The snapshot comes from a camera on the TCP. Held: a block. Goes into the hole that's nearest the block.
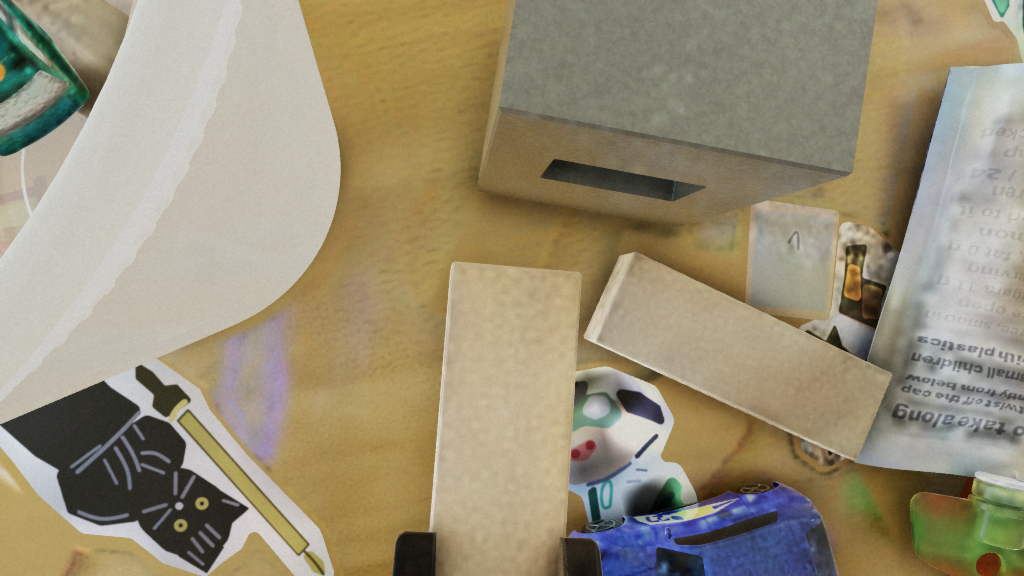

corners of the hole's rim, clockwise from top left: [554, 158], [707, 186], [672, 201], [539, 177]
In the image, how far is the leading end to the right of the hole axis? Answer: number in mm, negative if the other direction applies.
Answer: -18.1
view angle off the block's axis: 83.2 deg
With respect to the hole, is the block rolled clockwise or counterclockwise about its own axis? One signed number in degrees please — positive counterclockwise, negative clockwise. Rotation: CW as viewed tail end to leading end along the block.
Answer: -0.5
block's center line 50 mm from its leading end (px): [495, 529]
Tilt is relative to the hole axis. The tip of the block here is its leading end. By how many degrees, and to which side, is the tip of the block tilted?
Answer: 5.3° to the left
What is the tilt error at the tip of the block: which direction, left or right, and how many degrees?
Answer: Left, 5.3°
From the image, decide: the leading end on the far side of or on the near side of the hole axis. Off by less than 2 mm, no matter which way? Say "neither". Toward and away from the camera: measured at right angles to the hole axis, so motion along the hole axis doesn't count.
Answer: near side
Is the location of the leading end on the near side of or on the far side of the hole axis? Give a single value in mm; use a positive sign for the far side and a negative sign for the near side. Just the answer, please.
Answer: -6.2
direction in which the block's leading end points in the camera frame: [0.07, -0.99, 0.09]
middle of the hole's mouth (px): [618, 181]
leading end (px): [513, 270]
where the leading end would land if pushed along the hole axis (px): [530, 162]
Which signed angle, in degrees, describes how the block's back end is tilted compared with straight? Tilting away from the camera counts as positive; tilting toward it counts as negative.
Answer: -3.4°
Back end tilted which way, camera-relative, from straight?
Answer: Toward the camera.
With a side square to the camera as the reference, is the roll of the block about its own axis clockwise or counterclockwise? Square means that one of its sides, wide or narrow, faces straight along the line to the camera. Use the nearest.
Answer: clockwise
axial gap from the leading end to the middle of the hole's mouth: 21.8 mm
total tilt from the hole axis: 6.3 deg
